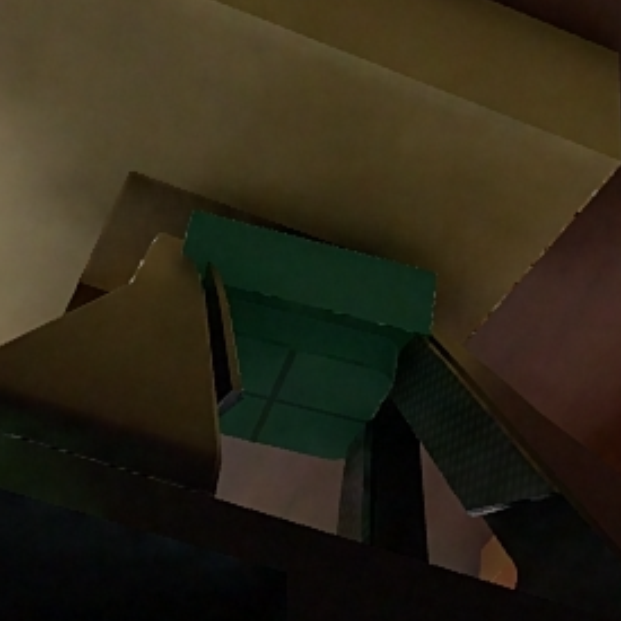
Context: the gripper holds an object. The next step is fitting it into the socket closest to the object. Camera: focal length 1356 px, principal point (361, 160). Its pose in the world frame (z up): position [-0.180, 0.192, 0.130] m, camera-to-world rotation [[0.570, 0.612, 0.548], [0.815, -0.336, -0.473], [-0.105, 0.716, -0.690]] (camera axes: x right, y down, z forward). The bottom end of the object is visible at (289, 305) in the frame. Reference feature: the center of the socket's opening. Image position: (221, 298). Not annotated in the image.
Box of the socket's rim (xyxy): [58, 170, 401, 405]

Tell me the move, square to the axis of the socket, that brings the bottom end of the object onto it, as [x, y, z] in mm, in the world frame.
[-3.6, -9.2, 0.0]

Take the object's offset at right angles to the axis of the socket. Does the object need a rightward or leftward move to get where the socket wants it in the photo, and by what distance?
Leftward, 9.0 mm

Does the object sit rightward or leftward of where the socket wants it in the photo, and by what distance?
Rightward, 9.0 mm

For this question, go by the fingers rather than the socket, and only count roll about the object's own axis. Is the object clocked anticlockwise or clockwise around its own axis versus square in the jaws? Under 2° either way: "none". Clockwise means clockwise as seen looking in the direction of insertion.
Anticlockwise
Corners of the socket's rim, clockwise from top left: (129, 170), (401, 267), (297, 405), (58, 326)
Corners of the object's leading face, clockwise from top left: (192, 209), (438, 272), (372, 387), (156, 334)

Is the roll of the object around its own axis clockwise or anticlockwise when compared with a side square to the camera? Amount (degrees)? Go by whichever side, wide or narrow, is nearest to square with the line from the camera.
7° clockwise

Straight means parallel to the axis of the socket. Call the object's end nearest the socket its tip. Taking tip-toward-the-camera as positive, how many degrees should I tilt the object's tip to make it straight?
-5 degrees

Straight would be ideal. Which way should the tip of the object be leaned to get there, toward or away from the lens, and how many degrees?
Away from the lens, 5°
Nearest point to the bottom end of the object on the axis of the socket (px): (218, 310)
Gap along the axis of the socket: 2.0 mm
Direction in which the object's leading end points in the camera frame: [0.13, -0.77, 0.63]

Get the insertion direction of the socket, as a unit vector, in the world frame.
[0.00, 0.00, -1.00]

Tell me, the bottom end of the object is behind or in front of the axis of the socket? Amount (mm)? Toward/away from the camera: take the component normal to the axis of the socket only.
4.0 mm in front

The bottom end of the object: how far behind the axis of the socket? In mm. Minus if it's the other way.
-4.0

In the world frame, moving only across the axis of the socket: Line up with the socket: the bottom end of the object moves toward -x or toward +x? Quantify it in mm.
3.6 mm -x
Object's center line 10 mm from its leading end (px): (277, 371)
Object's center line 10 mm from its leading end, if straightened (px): (278, 367)

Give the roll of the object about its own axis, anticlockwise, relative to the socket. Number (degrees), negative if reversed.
+8
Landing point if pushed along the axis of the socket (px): (291, 293)
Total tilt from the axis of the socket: 5°
